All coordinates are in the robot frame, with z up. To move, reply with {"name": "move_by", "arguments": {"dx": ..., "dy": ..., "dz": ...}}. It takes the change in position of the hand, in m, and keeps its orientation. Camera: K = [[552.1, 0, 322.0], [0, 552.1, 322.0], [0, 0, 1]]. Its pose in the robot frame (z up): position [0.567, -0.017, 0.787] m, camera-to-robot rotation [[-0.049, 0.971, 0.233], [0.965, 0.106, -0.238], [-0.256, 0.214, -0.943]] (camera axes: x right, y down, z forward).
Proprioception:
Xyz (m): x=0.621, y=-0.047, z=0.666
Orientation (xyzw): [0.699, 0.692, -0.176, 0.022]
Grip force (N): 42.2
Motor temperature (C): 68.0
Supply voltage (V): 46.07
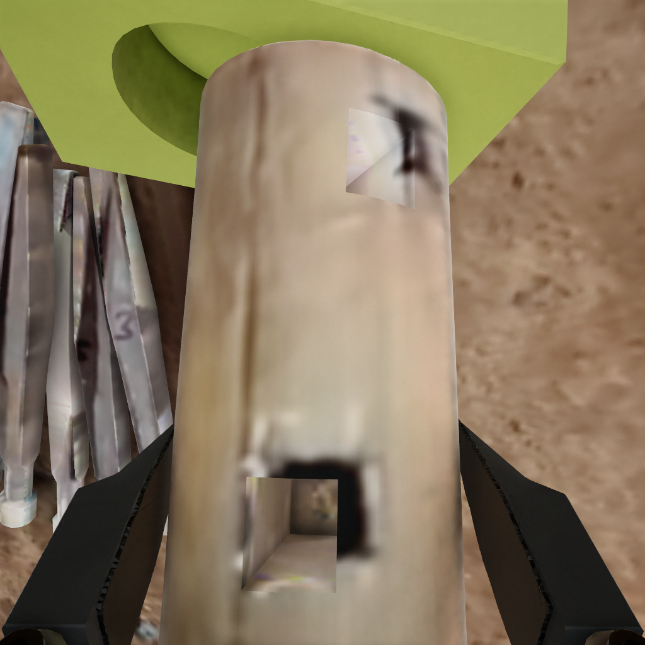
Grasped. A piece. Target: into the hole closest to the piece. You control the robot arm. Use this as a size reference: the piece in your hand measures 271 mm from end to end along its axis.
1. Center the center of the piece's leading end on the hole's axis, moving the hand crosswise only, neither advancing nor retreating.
{"name": "move_by", "arguments": {"dx": 0.004, "dy": -0.031, "dz": -0.005}}
